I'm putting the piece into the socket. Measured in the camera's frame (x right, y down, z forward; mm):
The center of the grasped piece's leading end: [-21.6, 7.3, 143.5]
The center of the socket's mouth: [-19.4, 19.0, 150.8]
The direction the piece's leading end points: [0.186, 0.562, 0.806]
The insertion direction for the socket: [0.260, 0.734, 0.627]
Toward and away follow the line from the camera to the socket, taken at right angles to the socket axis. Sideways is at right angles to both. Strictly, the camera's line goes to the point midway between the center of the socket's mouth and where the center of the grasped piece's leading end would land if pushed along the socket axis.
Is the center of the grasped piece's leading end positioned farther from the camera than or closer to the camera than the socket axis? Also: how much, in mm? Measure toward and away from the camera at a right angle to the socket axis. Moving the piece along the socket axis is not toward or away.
1.3 mm farther

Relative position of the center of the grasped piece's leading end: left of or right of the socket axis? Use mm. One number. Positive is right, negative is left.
2.2

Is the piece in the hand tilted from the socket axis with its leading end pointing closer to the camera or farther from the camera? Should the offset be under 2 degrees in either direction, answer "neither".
Farther
